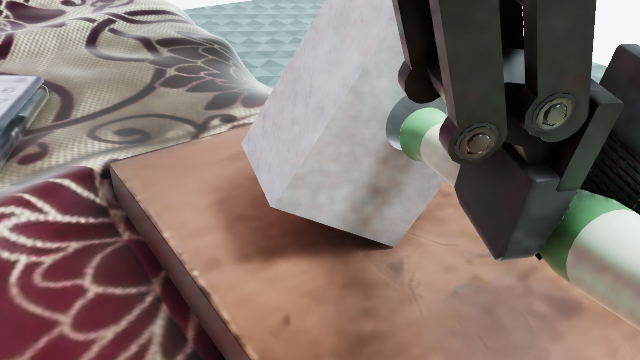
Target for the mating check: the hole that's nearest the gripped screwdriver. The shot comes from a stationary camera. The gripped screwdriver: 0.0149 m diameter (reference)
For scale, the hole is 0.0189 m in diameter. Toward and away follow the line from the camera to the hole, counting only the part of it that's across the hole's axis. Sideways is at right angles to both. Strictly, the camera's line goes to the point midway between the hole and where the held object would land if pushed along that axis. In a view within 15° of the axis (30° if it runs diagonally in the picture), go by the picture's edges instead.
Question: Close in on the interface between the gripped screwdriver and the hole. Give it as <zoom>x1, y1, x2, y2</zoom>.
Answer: <zoom>340, 60, 460, 180</zoom>
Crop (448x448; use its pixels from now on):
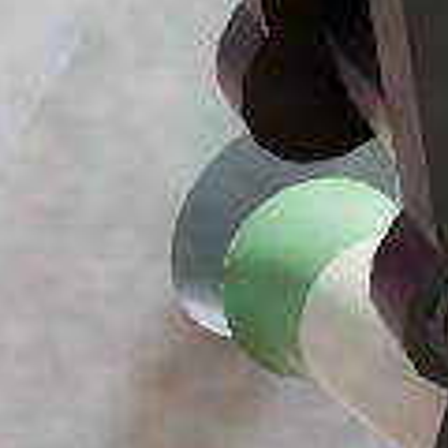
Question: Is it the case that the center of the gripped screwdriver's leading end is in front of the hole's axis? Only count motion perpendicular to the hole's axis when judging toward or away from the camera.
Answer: no
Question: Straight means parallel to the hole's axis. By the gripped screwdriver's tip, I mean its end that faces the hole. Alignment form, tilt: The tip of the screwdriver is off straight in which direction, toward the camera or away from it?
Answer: The tip is off straight by 14.3° away from the camera.
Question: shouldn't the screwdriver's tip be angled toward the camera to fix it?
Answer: yes
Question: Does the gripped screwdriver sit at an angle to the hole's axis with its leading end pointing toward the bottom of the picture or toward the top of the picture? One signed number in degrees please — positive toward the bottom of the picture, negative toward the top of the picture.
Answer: +4.8
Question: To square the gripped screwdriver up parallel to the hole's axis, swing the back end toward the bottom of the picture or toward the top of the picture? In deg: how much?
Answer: down, 4.8 degrees
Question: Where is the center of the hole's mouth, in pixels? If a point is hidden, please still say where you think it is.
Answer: (285, 227)
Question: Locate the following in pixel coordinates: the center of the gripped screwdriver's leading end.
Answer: (308, 273)
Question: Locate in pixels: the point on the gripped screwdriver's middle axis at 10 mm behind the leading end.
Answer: (368, 311)
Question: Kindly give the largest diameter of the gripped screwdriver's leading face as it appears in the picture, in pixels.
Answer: 204 px
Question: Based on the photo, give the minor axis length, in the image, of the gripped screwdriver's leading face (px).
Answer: 176 px
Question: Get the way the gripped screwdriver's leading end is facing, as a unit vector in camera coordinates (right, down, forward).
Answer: [-0.22, -0.35, 0.91]
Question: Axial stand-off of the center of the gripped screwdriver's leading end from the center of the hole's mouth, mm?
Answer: 4.3 mm
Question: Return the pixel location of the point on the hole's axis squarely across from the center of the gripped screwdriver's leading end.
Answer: (314, 254)
